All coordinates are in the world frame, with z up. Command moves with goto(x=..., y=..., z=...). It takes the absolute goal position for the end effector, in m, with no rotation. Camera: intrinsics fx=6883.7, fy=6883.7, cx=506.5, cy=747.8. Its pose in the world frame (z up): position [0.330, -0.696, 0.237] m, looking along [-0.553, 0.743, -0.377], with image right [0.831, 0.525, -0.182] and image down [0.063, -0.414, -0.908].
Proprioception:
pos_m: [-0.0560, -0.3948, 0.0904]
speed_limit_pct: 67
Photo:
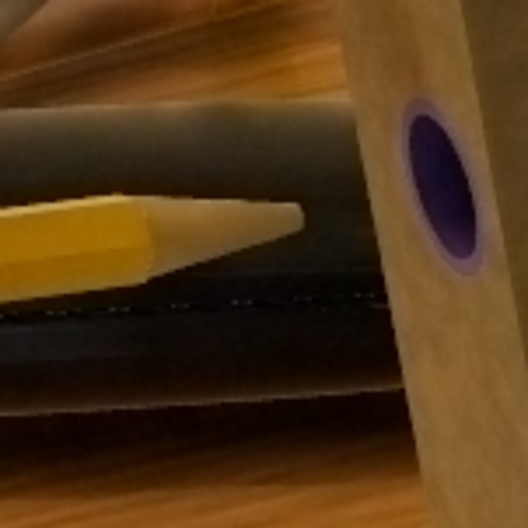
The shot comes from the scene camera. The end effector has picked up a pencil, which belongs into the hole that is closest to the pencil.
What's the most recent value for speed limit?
67%

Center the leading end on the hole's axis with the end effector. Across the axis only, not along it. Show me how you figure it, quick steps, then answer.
Now at [-0.0560, -0.3948, 0.0904]
Move by [-0.0007, 0.0005, -0.0016]
x: -0.0560 - 0.0007 = -0.0567
y: -0.3948 + 0.0005 = -0.3943
z: 0.0904 - 0.0016 = 0.0888
=> goto(x=-0.0567, y=-0.3943, z=0.0888)
